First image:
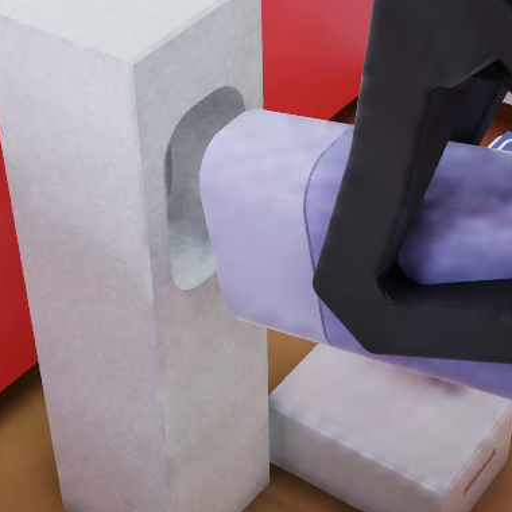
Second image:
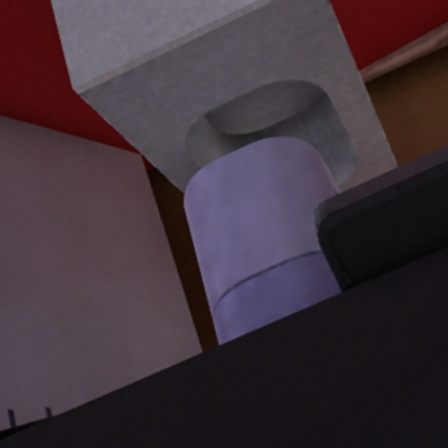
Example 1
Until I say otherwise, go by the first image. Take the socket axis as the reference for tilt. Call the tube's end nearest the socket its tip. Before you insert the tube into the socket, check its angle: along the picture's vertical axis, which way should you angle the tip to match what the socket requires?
Up
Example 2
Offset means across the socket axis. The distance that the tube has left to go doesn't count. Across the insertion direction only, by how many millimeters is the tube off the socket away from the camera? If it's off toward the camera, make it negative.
-3 mm
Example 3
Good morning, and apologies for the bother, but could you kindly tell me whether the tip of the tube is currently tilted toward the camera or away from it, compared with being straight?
Away
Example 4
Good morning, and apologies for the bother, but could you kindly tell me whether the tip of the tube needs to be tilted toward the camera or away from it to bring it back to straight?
Toward
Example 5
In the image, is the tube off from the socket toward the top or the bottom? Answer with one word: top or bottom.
bottom
